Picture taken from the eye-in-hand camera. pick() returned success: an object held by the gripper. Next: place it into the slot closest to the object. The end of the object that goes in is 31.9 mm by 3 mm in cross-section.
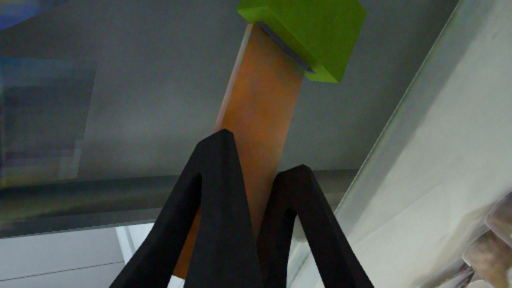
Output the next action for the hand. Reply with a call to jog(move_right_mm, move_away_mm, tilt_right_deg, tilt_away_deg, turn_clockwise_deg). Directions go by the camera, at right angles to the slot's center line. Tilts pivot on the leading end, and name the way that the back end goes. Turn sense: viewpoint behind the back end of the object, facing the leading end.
jog(3.5, -0.2, -5, 6, 3)
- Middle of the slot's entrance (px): (288, 49)
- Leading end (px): (278, 48)
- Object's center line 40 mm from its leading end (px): (247, 148)
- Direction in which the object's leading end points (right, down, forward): [0.28, -0.93, 0.24]
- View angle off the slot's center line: 67.2 deg

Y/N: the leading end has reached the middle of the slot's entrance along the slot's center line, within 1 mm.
Yes
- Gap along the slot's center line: 1 mm
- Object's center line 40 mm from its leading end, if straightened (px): (237, 146)
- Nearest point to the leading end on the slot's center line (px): (287, 51)
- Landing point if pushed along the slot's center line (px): (279, 46)
